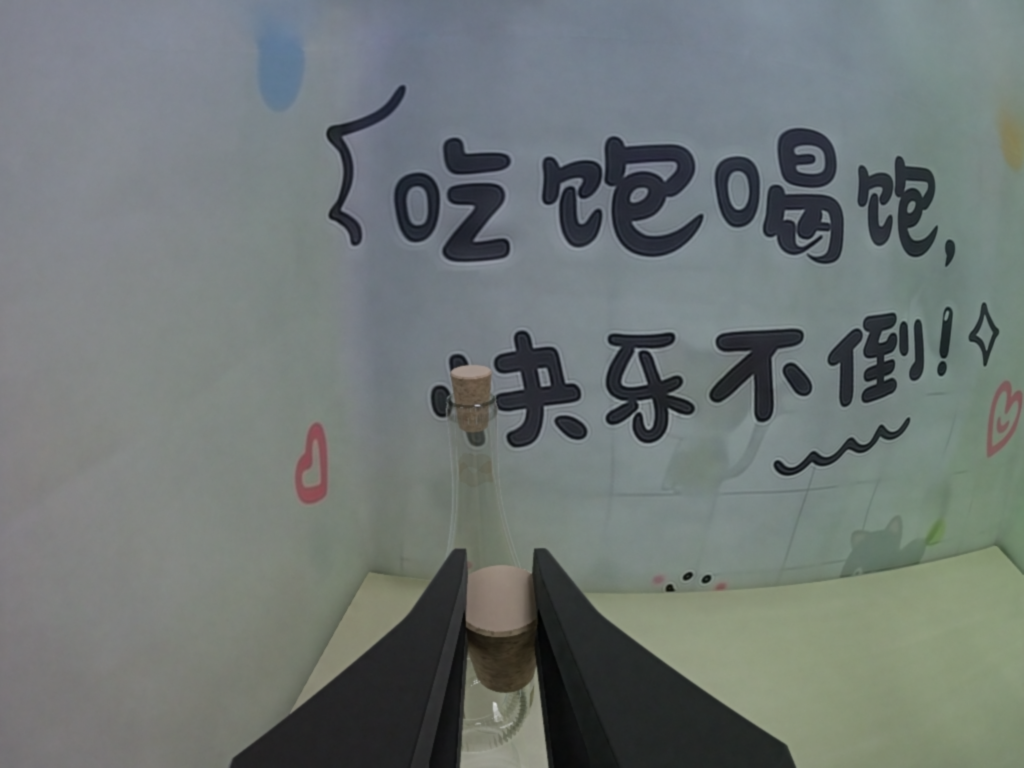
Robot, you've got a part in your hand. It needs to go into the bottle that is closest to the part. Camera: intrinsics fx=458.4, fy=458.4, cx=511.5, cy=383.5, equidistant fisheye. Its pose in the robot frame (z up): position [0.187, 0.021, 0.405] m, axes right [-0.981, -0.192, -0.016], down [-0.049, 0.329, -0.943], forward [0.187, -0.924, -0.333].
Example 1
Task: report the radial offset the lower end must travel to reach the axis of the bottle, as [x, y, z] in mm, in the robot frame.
[8.8, 6.9, 0.0]

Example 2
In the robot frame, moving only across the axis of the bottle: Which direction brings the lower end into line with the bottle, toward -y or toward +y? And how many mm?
+y, 7 mm

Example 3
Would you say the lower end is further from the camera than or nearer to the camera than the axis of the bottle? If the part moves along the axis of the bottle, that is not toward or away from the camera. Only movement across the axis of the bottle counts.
Further

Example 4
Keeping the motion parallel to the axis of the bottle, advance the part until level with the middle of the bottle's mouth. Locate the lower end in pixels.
(505, 672)

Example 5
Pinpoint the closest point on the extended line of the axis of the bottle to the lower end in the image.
(469, 683)

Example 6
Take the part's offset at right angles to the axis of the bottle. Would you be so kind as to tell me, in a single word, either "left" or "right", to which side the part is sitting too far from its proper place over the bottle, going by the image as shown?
right

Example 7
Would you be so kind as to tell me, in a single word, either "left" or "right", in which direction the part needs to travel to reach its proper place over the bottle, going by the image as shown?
left

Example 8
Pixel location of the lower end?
(505, 669)

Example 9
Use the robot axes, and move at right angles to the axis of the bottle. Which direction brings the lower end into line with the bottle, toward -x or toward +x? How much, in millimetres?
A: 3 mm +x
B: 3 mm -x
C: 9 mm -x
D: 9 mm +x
D

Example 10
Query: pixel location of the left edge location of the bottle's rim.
(429, 687)

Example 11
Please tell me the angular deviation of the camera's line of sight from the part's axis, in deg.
32°

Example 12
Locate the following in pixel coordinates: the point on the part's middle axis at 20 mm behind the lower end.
(502, 629)

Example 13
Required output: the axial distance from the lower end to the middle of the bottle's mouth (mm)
1 mm

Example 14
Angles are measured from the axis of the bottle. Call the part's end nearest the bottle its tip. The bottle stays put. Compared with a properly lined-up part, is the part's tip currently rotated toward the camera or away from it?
The tip is rotated 3° away from the camera.

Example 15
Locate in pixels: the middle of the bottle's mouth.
(469, 686)

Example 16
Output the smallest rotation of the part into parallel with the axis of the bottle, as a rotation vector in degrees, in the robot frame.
[3, 0, 0]

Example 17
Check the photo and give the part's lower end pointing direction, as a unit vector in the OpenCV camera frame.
[0.02, 0.92, 0.38]

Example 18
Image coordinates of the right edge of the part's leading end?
(535, 666)
